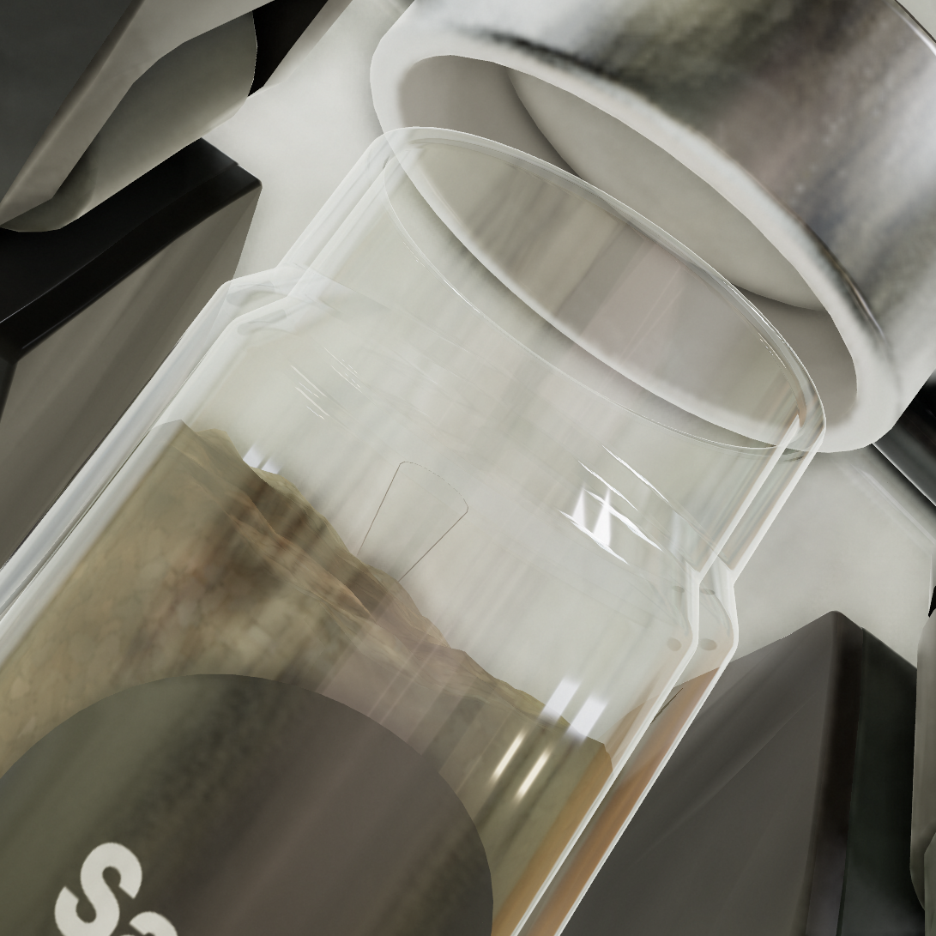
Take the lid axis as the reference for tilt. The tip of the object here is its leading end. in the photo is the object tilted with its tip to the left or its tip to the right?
left
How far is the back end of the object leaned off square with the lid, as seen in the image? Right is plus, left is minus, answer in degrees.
4°
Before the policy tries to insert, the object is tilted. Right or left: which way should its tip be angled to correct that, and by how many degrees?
Right, 4 degrees
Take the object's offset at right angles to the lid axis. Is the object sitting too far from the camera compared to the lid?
Yes
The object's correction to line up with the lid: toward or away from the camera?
Toward
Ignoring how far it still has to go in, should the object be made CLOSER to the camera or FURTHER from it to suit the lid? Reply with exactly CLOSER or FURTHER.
CLOSER
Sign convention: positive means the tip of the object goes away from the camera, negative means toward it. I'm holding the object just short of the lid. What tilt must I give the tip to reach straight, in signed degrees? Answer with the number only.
-2
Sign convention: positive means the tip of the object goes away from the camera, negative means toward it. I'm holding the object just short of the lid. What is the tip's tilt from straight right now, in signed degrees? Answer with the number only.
2
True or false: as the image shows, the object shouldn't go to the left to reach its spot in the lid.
False
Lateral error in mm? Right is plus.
0.6 mm
